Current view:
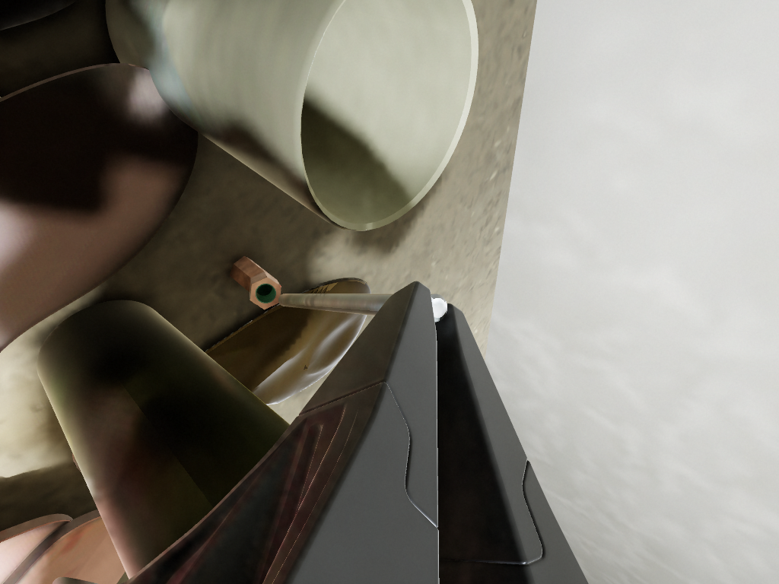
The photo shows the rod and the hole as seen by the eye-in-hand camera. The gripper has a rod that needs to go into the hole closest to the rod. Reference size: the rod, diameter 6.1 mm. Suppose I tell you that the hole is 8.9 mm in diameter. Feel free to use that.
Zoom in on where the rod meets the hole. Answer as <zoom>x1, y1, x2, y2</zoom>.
<zoom>240, 240, 350, 350</zoom>
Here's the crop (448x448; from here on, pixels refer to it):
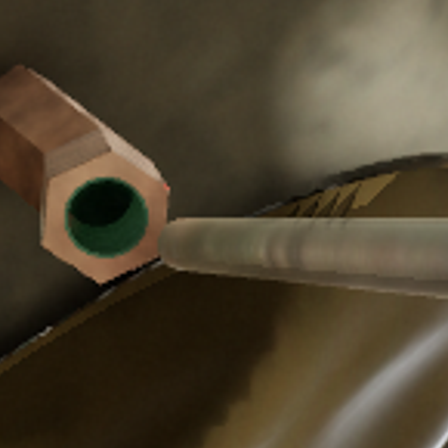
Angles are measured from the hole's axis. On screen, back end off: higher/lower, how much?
Higher, 7°
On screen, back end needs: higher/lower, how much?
Lower, 7°
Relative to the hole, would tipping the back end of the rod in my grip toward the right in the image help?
No
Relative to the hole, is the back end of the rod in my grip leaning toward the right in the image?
Yes
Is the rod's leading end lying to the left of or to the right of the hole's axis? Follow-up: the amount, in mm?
8.5 mm right
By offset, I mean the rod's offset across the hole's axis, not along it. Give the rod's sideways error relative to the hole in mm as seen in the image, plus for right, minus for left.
+8.5 mm
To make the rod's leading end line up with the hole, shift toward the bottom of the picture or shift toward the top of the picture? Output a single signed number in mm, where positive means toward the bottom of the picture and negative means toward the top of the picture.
-3.4
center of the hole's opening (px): (106, 217)
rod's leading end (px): (180, 244)
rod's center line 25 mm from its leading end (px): (237, 247)
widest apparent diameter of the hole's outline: 76 px
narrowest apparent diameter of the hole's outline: 73 px
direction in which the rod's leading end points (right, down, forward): [-0.45, 0.00, 0.89]
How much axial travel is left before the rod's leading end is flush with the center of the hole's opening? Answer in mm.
Hard to tell when looking along the axis: roughly 0 to 7 mm. A side view would help.
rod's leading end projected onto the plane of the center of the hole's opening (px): (179, 242)
